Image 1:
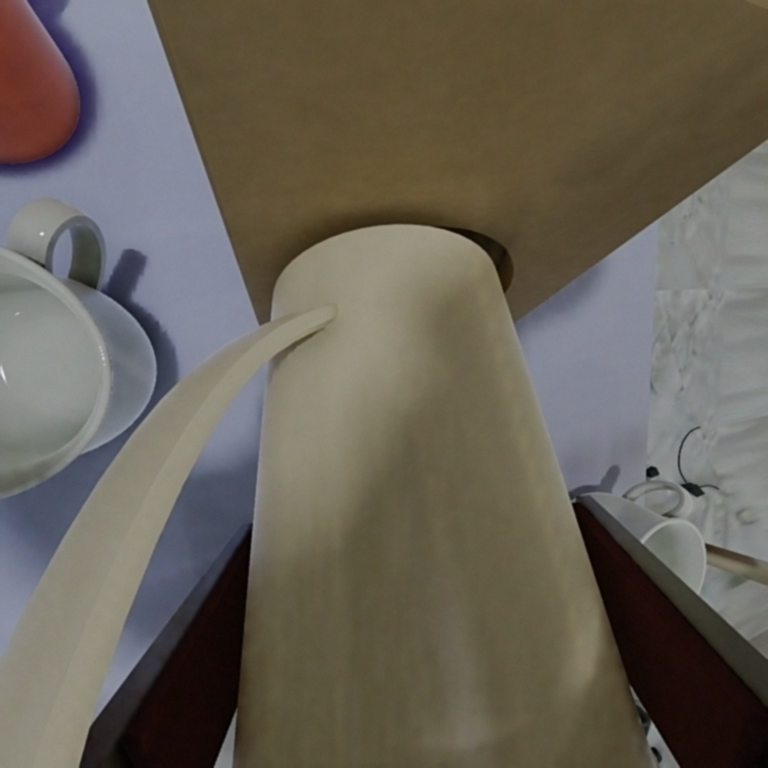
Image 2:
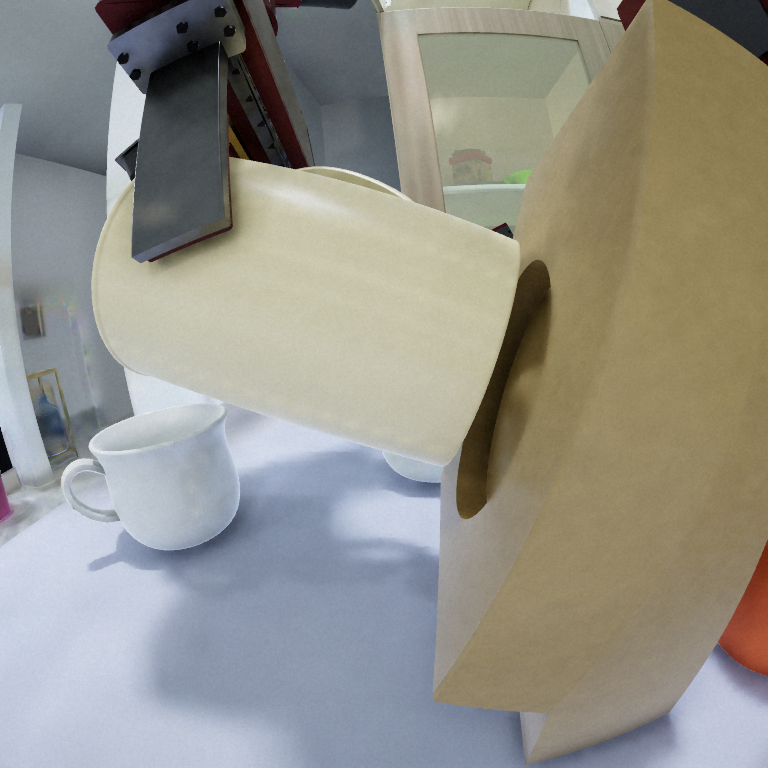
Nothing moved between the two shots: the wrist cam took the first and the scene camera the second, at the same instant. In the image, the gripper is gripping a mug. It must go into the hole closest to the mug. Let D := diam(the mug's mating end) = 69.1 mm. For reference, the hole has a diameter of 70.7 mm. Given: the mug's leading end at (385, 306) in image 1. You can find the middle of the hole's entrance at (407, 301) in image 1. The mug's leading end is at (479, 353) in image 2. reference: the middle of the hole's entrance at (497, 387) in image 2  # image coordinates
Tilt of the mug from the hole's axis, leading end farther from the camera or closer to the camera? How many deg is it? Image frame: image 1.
Farther, 2.4°
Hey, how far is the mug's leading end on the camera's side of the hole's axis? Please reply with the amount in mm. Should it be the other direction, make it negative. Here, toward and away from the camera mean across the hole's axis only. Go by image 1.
9.6
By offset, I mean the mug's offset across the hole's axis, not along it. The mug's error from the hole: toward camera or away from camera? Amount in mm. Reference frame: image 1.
Toward camera, 9.6 mm.
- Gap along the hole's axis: 5.9 mm
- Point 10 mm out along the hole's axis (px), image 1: (411, 327)
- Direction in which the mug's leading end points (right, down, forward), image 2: [0.94, 0.32, -0.10]
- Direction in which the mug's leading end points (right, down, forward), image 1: [-0.10, -0.95, 0.29]
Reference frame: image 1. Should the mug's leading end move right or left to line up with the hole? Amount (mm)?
Right, 7.4 mm
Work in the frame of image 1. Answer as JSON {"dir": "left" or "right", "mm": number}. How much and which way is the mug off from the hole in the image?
{"dir": "left", "mm": 7.4}
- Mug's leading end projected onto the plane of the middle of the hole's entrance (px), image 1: (383, 290)
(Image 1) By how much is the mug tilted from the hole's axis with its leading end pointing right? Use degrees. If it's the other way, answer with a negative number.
0.6
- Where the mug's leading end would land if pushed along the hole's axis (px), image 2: (498, 359)
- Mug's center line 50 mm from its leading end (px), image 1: (403, 467)
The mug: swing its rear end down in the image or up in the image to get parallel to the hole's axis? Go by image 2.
Down
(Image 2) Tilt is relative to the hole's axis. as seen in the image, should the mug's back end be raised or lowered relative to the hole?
it should be lowered.
